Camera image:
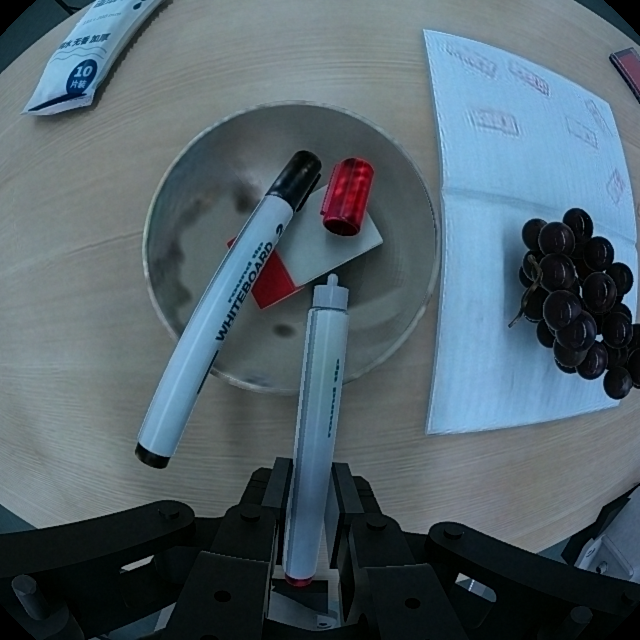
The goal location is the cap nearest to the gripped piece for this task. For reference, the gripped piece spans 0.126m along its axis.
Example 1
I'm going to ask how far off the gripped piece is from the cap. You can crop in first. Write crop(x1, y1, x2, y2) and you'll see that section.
crop(230, 160, 520, 450)
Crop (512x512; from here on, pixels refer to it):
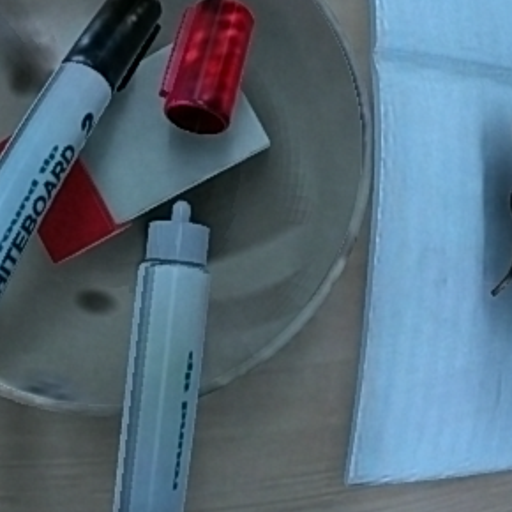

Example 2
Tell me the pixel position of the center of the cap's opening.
[195, 120]

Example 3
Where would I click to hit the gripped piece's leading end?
[182, 200]

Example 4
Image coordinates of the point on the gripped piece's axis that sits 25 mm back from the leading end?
[168, 332]

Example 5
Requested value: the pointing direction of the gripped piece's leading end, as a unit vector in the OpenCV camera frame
[0.11, -0.99, 0.05]

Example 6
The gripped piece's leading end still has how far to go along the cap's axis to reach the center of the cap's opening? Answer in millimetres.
20.5 mm

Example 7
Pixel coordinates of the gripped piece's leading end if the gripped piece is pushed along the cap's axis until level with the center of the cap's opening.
[206, 108]

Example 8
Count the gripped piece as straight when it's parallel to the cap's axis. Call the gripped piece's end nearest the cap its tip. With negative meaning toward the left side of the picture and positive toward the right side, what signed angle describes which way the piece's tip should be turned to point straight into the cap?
+9°

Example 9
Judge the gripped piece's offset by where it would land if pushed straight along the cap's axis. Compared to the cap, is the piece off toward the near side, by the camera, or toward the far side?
Toward the near side, 7.1 mm.

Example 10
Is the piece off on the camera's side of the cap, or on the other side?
the camera's side

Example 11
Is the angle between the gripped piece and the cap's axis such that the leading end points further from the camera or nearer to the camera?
Nearer

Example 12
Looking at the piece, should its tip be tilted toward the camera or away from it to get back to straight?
away

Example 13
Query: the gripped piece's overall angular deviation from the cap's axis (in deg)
10°
